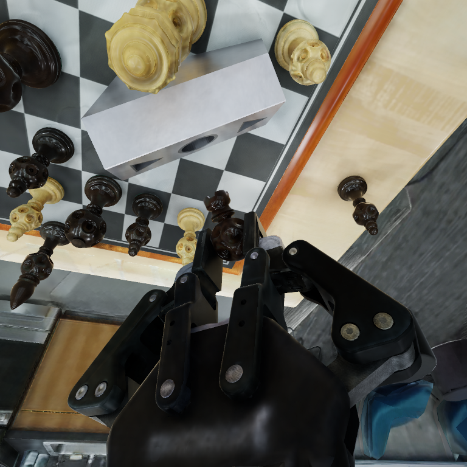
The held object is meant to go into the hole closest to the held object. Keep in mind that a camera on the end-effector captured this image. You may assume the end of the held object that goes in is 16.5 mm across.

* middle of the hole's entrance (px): (198, 144)
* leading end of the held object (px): (215, 195)
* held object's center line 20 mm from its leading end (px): (226, 224)
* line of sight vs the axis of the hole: 78°
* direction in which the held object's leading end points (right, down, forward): [-0.37, -0.92, 0.15]
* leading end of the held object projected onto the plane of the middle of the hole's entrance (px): (193, 145)
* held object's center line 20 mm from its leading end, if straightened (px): (227, 224)
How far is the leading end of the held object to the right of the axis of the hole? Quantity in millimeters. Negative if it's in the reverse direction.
-2.6
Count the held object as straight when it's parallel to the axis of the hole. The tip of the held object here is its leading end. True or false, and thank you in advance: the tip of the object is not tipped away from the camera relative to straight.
False
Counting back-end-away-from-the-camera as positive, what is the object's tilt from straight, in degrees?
-15 degrees
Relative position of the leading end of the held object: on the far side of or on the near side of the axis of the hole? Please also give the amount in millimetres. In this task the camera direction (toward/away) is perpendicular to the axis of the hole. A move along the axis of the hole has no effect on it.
Unclear from this view: somewhere between 10.0 mm to the near side and 2.0 mm to the far side. A closer look or another angle would help.
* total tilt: 15°
